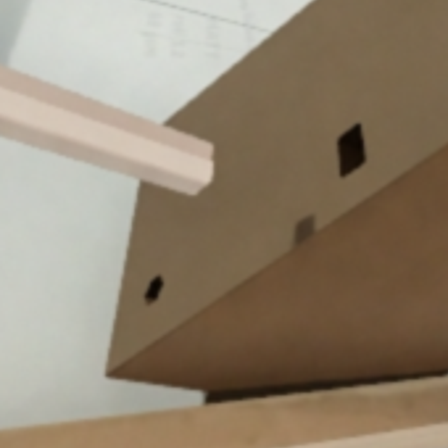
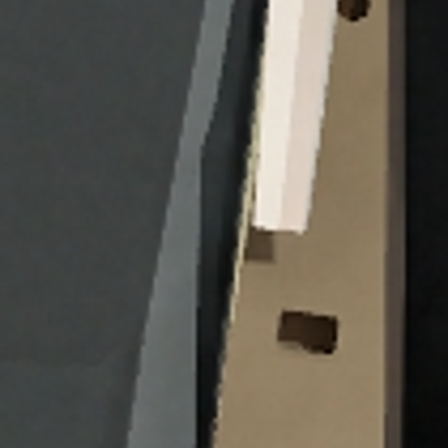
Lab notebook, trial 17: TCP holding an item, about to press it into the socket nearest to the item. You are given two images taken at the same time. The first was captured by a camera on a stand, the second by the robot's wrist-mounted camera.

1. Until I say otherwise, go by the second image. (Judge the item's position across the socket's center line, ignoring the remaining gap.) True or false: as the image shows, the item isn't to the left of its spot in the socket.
False
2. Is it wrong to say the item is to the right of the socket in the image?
Yes
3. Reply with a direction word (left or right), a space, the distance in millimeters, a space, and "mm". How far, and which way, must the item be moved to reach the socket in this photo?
right 4.6 mm
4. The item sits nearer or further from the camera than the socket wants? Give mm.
Further, 7.4 mm.
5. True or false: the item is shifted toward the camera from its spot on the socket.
False
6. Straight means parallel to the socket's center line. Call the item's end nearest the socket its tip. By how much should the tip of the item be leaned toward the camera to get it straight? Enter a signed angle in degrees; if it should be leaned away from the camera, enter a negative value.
-3°
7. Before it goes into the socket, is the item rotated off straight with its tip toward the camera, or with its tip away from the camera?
It's rotated with its tip toward the camera.
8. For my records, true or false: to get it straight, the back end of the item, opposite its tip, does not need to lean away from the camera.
True
